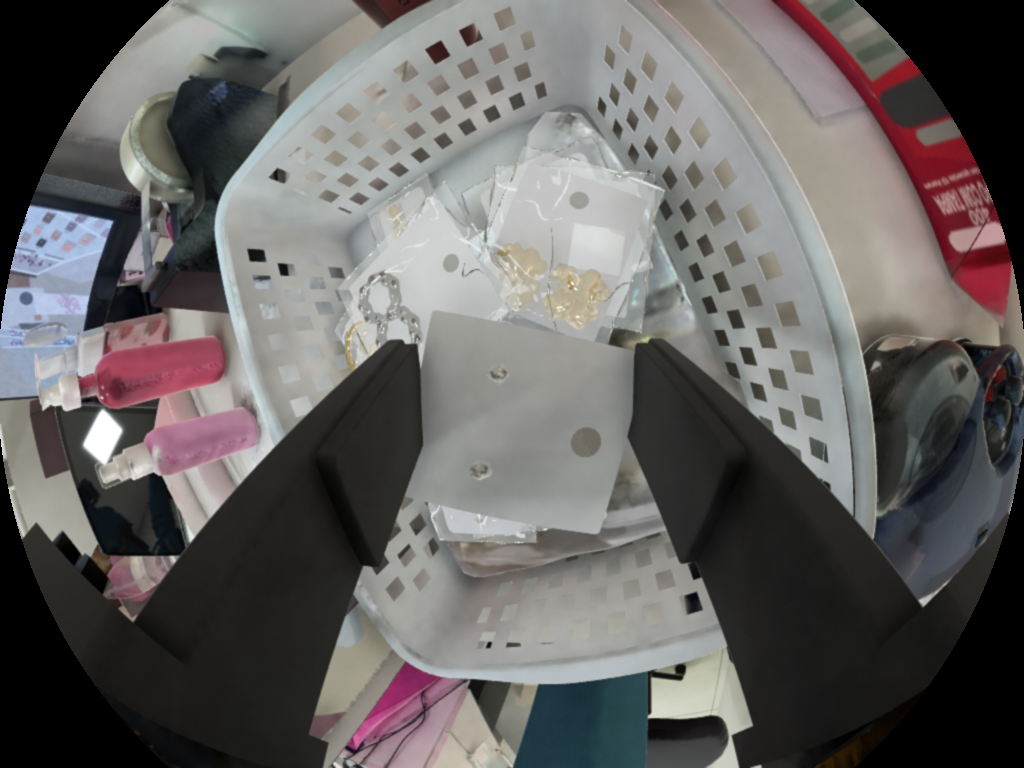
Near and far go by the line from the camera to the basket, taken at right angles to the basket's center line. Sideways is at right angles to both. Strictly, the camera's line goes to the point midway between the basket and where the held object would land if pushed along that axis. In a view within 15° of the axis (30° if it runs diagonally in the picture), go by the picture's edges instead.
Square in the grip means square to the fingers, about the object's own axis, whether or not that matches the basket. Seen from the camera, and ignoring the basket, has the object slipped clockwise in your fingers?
Yes
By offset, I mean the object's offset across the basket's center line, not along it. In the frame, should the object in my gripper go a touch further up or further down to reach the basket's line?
up
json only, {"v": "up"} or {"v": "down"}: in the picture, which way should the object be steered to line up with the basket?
{"v": "up"}
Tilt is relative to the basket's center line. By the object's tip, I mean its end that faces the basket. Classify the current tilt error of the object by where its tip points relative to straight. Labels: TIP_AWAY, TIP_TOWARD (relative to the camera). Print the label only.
TIP_AWAY
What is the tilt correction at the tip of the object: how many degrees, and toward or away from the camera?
14° toward the camera
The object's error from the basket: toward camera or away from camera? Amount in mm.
Toward camera, 4.9 mm.
